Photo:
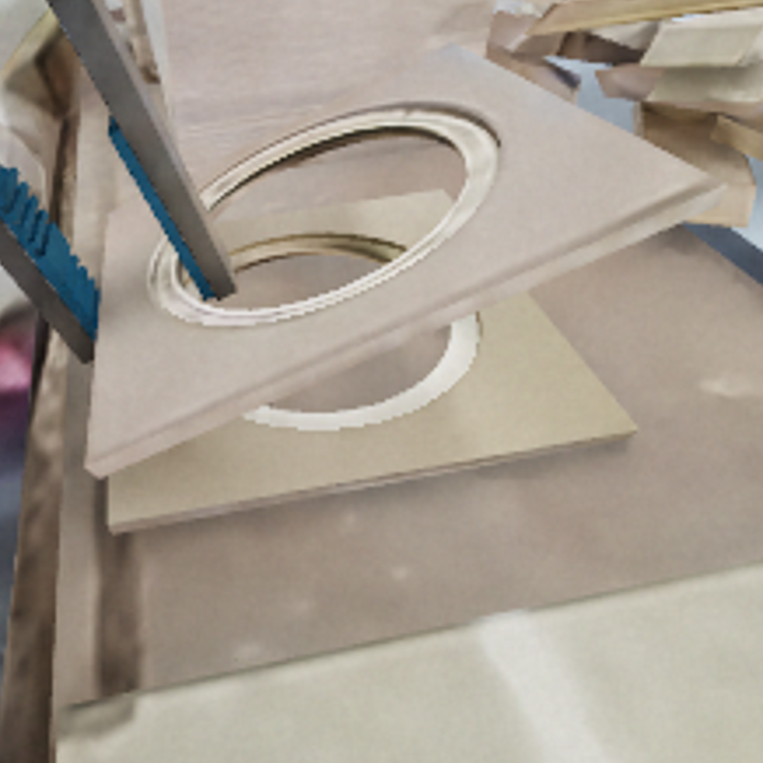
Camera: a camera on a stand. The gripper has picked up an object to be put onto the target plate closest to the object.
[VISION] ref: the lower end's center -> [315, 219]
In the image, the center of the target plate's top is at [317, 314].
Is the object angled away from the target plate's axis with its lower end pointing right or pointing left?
Right
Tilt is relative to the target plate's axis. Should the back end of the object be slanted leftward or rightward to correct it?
It should be slanted rightward.
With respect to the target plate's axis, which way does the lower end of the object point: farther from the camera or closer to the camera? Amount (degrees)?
1 degree closer
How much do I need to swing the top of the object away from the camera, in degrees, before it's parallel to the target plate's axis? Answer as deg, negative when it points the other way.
-1
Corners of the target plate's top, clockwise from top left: [105, 238], [443, 188], [642, 430], [104, 526]
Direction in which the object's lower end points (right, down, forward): [0.40, 0.69, 0.60]
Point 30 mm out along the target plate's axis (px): [316, 222]
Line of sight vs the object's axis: 63 degrees
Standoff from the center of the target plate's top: 31.5 mm
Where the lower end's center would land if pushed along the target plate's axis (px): [316, 315]
